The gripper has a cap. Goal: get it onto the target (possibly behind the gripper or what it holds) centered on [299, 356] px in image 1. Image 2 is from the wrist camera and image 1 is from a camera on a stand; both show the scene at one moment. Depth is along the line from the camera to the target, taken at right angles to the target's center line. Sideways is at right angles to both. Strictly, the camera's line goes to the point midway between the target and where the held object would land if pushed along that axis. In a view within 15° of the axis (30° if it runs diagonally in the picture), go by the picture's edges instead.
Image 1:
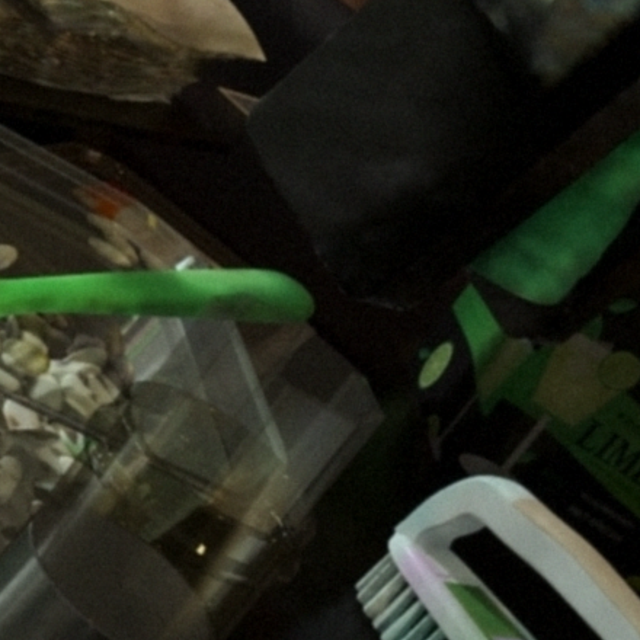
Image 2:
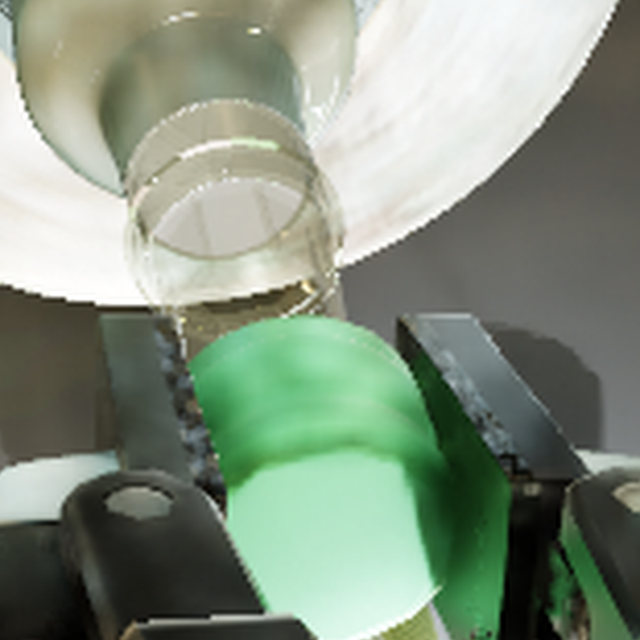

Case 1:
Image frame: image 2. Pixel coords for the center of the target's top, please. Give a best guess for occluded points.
[257, 329]
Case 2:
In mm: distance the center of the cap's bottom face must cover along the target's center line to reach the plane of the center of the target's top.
20 mm
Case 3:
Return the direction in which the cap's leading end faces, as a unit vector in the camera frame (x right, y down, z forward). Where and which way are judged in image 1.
[-0.55, 0.76, 0.33]
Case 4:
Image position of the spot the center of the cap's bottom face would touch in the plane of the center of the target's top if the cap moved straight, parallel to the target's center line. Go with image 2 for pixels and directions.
[257, 304]
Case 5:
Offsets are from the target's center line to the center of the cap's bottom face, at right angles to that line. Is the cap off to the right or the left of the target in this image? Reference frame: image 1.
The right
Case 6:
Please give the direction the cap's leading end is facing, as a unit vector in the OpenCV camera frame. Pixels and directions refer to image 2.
[-0.03, -0.53, 0.85]
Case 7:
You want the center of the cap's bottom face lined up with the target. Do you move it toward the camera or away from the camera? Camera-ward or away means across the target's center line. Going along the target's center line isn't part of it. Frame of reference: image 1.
Away
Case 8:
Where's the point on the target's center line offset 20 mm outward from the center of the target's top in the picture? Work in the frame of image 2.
[287, 448]
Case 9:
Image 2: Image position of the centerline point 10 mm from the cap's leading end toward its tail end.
[306, 488]
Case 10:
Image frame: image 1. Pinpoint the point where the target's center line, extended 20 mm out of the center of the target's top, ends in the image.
[424, 195]
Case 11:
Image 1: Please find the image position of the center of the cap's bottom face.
[448, 217]
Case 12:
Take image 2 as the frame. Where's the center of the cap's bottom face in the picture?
[288, 421]
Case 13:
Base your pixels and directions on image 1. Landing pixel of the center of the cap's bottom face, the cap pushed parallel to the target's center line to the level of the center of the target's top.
[321, 378]
